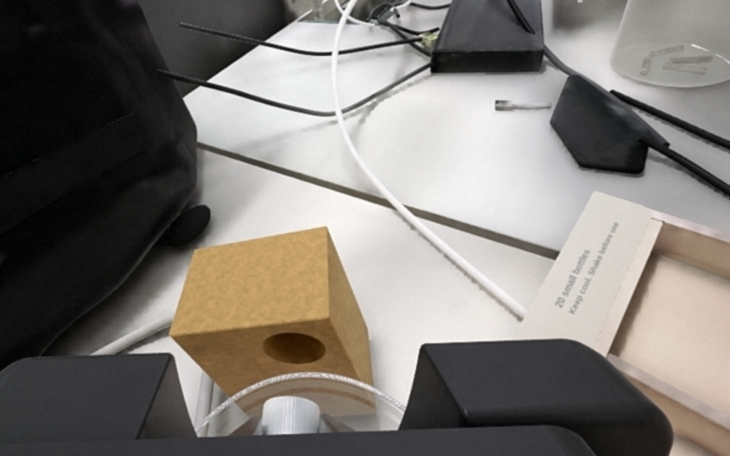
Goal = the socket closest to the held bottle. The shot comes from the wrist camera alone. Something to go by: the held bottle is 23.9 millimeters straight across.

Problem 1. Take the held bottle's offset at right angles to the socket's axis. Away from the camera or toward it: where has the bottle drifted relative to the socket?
Away from it
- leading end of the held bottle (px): [291, 406]
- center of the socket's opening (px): [293, 349]
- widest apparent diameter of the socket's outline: 64 px
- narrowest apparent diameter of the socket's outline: 31 px
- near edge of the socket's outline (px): [294, 332]
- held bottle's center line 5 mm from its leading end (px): [291, 421]
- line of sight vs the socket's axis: 64°
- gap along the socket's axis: 20.9 mm
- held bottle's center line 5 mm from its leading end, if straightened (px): [290, 421]
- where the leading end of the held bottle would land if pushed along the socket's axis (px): [294, 351]
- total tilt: 1°
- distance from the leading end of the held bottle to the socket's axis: 1.8 mm
